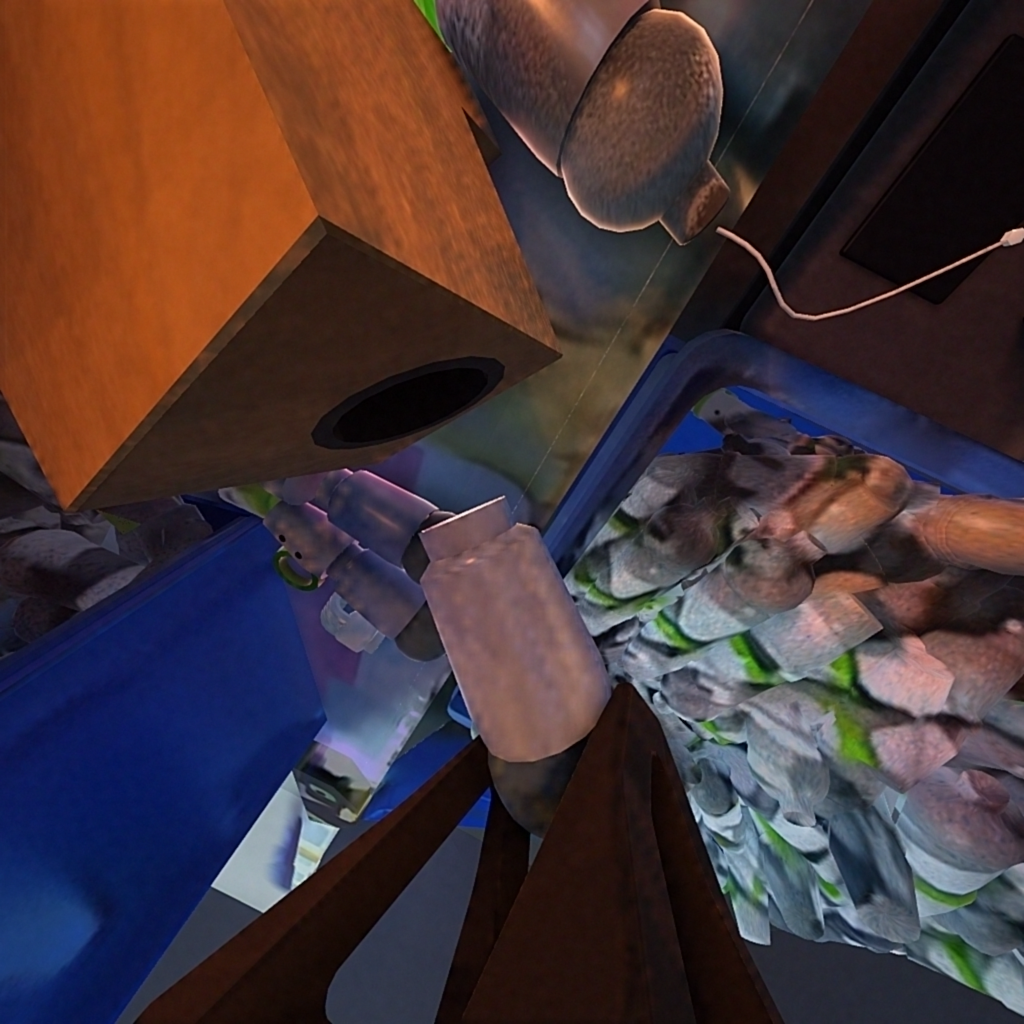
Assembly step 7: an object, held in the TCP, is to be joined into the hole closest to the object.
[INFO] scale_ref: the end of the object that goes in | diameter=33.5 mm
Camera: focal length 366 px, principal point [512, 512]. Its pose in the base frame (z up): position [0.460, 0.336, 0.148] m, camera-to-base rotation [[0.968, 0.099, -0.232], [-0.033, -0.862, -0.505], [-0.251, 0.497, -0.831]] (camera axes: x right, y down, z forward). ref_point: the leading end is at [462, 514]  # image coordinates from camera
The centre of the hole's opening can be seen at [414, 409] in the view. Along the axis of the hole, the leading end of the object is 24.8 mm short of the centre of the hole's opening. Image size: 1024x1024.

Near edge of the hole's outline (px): [402, 381]
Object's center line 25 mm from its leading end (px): [504, 609]
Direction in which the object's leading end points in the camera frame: [-0.39, -0.92, -0.07]
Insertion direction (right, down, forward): [-0.40, -0.92, -0.07]
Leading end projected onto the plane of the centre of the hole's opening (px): [419, 416]
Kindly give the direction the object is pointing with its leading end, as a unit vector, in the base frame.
[-0.45, 0.84, -0.30]
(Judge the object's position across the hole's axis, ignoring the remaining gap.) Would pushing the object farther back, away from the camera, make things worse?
Yes
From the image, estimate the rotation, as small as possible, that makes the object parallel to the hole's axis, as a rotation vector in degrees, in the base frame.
[0, 0, 0]
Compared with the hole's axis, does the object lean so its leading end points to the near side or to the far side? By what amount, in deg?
0.2° to the near side
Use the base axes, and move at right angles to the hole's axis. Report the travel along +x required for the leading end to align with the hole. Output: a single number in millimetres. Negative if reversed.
+2.3
